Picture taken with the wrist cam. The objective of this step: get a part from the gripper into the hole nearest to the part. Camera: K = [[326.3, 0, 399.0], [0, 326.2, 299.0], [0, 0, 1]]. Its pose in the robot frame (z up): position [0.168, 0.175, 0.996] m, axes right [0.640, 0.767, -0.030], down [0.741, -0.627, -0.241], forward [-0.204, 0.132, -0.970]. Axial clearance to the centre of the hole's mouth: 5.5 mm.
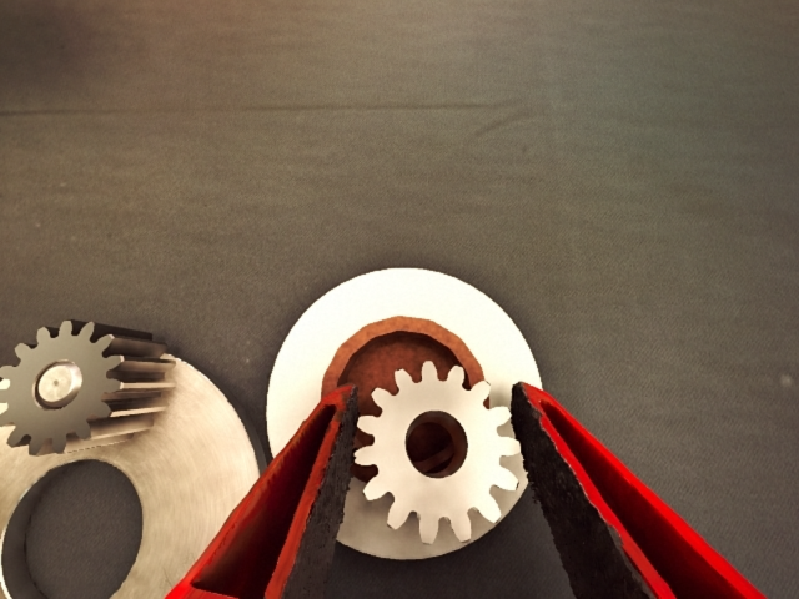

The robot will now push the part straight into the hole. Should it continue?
Not yet. Tilt the part's rear end 12.6° toward the bottom of the picture, pivoting on its leading end. Move the part 8.6 mm left and 14.4 mm toward the top of the picture. Then slide it straight in.

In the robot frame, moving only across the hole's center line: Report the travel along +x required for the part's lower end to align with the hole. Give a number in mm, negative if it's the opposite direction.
-16.6

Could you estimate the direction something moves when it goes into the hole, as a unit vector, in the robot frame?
[0.00, 0.00, -1.00]

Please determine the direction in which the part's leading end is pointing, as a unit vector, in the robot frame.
[0.16, -0.14, -0.98]

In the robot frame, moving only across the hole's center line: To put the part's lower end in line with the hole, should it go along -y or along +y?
+y

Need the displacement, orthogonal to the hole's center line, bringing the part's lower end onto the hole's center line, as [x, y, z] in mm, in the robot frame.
[-16.6, 2.6, 0.0]
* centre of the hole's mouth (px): (403, 399)
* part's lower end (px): (430, 447)
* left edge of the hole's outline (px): (334, 399)
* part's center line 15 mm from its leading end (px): (433, 444)
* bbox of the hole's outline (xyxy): [336, 330, 473, 474]
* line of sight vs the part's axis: 4.1°
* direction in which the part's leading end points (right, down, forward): [0.03, 0.45, 0.89]
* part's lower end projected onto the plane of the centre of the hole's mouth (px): (429, 443)
